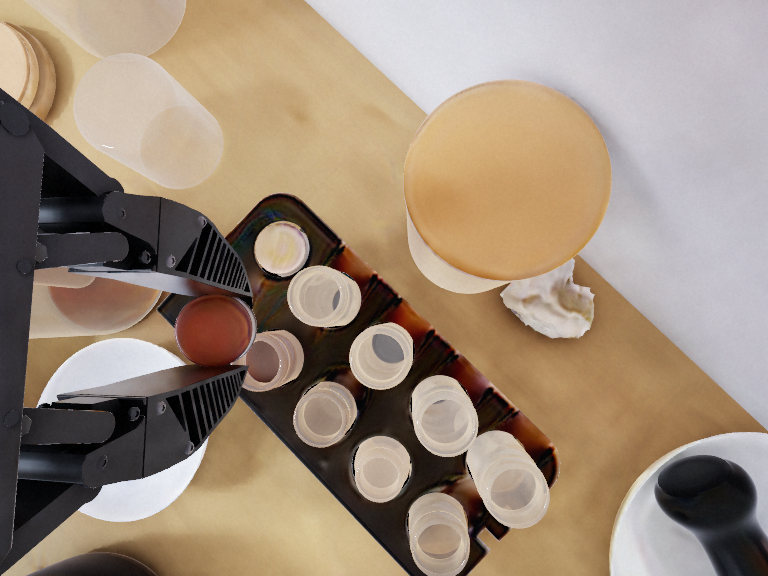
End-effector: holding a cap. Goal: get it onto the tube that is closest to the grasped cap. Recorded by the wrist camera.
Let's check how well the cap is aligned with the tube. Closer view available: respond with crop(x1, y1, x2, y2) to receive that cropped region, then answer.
crop(120, 220, 350, 450)
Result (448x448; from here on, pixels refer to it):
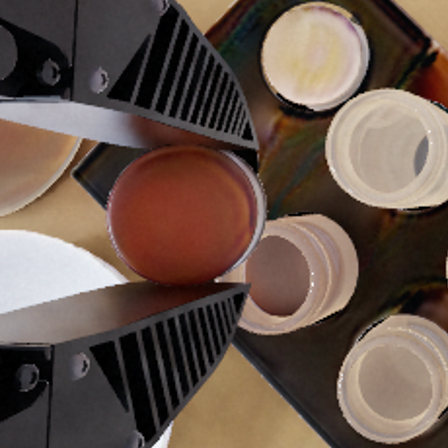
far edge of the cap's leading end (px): (121, 224)
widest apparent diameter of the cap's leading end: 147 px
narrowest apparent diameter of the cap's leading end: 138 px
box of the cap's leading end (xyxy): [121, 143, 266, 281]
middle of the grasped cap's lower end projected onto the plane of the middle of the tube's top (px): (223, 210)

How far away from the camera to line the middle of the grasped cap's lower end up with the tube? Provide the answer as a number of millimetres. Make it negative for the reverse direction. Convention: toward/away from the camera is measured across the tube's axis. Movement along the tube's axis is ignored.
-8.0

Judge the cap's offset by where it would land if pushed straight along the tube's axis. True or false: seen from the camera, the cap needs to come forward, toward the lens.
True
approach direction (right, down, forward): [0.07, 0.07, 1.00]
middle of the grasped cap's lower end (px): (195, 212)
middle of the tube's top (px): (265, 279)
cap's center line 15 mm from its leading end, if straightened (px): (162, 214)
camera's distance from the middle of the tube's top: 20.8 cm

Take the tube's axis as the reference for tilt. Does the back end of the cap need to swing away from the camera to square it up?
Yes

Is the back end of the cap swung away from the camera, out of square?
No
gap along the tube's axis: 14.9 mm

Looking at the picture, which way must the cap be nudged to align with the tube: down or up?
Down
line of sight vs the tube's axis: 21.3°
